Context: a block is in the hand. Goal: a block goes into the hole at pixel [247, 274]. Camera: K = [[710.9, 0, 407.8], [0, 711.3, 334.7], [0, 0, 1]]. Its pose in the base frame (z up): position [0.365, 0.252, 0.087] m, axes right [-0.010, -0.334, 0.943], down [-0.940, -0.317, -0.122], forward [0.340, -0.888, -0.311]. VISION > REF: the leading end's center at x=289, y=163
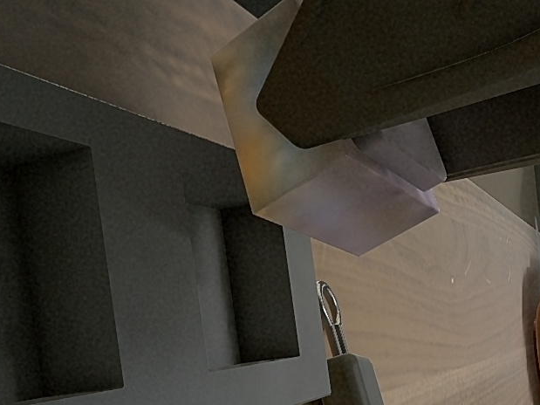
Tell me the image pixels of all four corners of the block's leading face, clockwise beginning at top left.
x=208, y=55, x=317, y=125, x=359, y=257, x=251, y=214
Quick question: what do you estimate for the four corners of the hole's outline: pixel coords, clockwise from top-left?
x=181, y=171, x=278, y=197, x=300, y=356, x=208, y=372
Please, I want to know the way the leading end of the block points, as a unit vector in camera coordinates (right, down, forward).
[-0.83, 0.40, 0.40]
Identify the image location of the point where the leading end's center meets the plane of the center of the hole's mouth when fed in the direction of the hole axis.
x=239, y=174
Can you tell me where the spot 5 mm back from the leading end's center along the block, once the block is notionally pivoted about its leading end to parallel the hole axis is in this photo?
x=313, y=158
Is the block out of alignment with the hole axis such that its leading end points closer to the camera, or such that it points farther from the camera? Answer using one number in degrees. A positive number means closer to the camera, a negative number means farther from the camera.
-2.8
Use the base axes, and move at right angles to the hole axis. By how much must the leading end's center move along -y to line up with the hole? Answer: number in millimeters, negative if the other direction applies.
+5.3
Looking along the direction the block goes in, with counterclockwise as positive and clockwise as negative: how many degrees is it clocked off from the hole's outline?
-12.5°
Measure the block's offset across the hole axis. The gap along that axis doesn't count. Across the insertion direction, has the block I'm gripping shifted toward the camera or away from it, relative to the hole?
It has shifted away from the camera.
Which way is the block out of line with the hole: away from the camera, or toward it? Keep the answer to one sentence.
It is out of line away from the camera.
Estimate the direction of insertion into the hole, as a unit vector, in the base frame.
[0.00, 0.00, -1.00]
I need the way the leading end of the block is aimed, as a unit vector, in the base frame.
[-0.23, -0.20, -0.95]
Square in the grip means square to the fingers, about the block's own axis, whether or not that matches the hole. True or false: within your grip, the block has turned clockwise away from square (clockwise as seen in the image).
True
